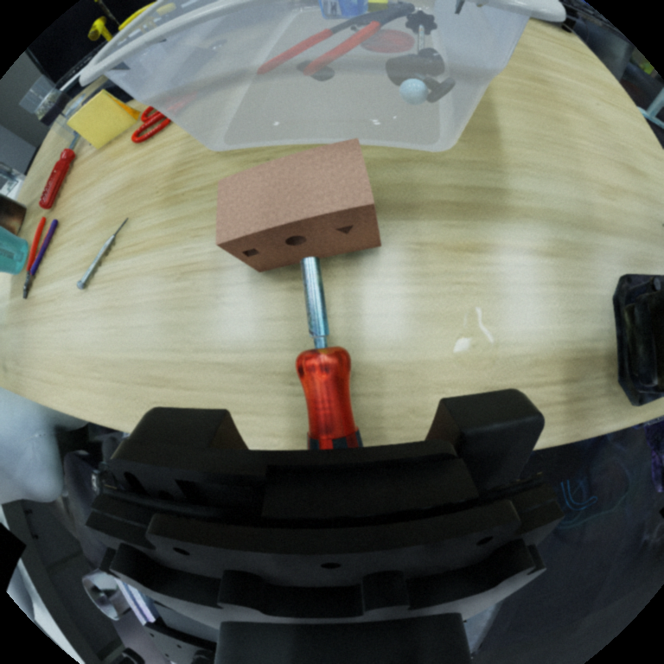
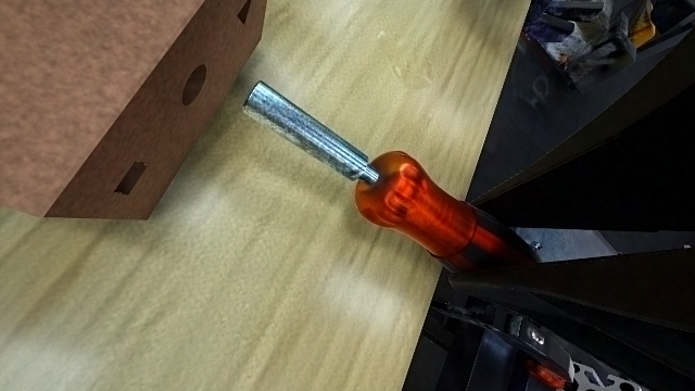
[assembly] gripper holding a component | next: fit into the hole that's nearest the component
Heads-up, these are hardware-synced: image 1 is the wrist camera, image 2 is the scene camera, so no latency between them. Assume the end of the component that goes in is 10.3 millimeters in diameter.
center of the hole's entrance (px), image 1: [295, 240]
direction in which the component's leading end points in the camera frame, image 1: [-0.13, -0.99, 0.03]
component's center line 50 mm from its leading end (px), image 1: [322, 355]

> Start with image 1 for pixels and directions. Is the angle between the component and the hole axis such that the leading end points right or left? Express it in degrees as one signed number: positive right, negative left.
0
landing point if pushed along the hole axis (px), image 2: [207, 69]
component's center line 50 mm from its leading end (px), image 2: [379, 182]
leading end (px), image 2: [250, 95]

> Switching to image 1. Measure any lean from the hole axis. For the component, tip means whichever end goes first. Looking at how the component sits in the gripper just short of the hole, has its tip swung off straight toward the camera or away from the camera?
Its tip has swung 6° toward the camera.

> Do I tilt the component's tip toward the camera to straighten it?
No.
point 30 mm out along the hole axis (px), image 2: [299, 145]
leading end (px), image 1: [310, 259]
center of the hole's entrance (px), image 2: [194, 85]
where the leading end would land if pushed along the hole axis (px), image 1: [307, 239]
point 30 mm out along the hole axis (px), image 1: [301, 293]
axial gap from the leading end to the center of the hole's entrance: 11.8 mm

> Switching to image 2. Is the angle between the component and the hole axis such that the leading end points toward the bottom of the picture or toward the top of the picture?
up

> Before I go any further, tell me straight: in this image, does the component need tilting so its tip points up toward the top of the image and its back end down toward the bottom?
No
